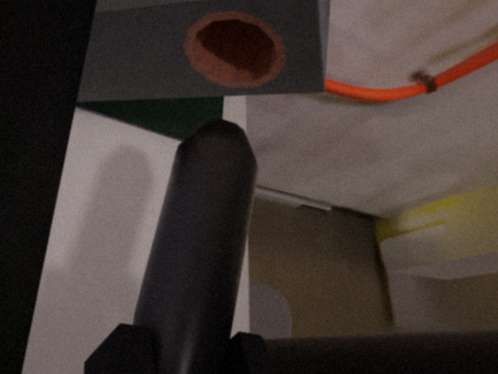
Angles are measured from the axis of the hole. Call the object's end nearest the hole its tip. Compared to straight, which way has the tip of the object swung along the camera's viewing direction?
Toward the camera
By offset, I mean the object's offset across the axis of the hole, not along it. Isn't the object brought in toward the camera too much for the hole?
No
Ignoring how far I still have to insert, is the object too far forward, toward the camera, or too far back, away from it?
It's too far back.
